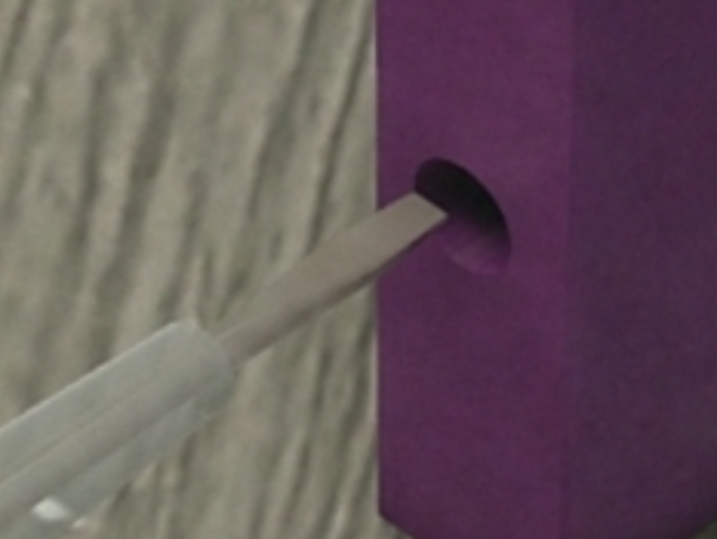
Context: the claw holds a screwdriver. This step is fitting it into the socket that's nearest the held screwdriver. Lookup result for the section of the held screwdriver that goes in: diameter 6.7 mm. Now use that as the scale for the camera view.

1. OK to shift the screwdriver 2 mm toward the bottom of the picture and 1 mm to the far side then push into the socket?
Not yet. Swing the screwdriver's rear end 10° to the far side, pivoting on its leading end. Then make that move, and guide it straight in.
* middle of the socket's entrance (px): (462, 216)
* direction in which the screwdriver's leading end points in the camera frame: [0.61, -0.43, 0.67]
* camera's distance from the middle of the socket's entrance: 36.3 cm
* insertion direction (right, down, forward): [0.69, -0.50, 0.53]
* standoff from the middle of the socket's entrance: 2 mm
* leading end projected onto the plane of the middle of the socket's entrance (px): (453, 190)
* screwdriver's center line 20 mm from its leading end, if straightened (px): (206, 364)
